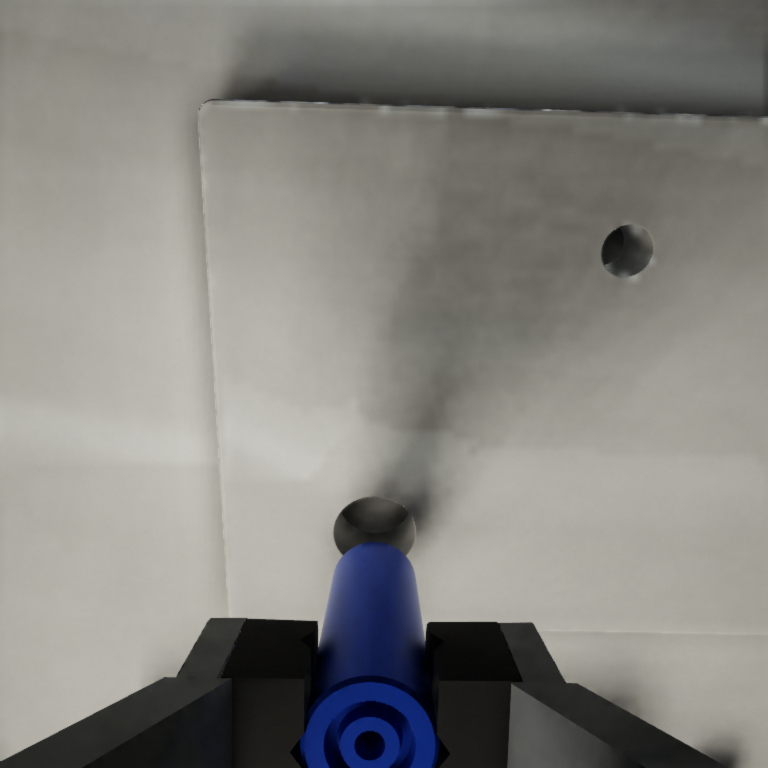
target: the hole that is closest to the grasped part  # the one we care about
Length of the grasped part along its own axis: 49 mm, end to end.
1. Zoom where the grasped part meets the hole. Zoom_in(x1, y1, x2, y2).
zoom_in(180, 378, 570, 768)
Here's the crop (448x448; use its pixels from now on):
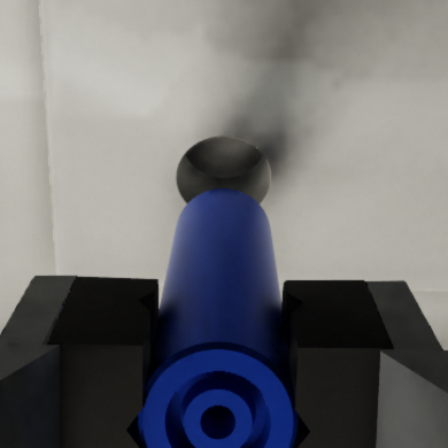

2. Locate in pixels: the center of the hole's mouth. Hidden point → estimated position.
(223, 178)

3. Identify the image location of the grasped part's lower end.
(223, 234)

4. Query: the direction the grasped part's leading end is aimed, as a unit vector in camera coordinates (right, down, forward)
[-0.01, -0.07, 1.00]

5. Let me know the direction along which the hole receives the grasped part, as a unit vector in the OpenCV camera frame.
[-0.01, -0.32, 0.95]

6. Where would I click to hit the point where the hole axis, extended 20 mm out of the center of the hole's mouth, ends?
(222, 249)

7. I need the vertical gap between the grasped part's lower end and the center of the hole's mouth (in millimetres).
10.0 mm

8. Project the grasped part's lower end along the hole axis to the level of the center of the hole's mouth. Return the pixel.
(223, 200)

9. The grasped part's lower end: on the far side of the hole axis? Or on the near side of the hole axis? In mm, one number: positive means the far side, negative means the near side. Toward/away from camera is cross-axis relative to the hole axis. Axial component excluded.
4.5

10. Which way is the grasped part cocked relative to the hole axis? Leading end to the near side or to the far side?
far side

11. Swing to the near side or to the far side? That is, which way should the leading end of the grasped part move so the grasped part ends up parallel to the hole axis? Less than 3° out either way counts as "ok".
near side

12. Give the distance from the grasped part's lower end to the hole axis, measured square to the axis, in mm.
4.5 mm
